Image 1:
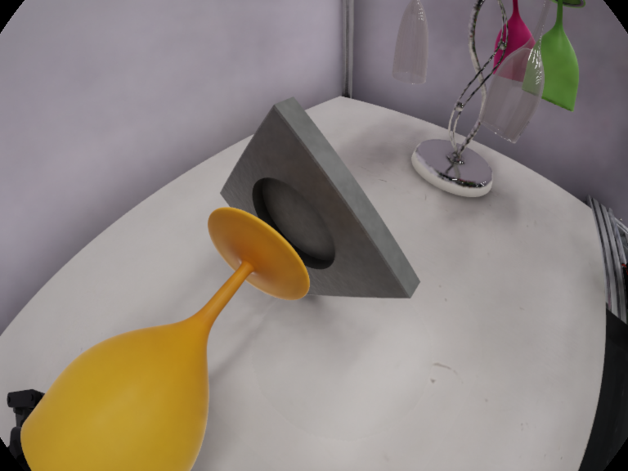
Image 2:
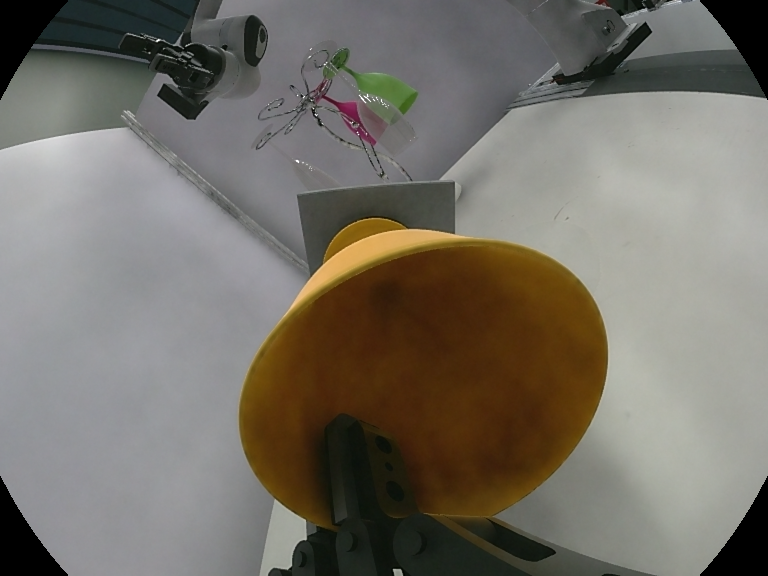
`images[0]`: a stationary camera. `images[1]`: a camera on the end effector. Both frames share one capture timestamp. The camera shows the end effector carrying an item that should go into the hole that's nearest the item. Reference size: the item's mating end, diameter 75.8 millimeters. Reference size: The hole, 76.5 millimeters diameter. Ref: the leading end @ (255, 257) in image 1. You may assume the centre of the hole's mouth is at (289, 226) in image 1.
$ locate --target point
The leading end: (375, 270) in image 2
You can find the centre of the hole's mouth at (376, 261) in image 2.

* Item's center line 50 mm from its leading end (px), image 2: (383, 290)
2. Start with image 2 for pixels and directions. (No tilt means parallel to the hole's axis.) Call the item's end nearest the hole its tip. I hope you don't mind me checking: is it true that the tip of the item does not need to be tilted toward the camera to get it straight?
No
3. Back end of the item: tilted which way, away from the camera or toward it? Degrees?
Toward the camera, 11°
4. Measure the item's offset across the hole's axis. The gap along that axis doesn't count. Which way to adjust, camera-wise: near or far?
Far.
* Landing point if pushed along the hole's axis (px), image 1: (293, 224)
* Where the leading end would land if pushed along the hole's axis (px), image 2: (375, 254)
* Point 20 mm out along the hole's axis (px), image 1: (269, 244)
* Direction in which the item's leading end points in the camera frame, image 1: [0.46, -0.64, 0.61]
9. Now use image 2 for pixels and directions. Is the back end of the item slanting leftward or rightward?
It slants rightward.
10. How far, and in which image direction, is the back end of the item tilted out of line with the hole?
5° to the right
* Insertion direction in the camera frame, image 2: [-0.02, -0.45, 0.89]
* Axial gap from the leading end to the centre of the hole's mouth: 34.0 mm
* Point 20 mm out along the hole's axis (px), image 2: (376, 270)
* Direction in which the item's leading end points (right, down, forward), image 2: [-0.12, -0.27, 0.96]
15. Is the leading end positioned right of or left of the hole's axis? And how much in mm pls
Left, 0.9 mm
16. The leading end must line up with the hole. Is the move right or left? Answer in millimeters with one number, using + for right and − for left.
+0.9
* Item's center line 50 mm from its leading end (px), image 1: (203, 320)
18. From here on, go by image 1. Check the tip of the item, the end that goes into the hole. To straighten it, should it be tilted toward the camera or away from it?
Toward the camera
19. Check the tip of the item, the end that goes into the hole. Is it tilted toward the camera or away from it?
Away from it
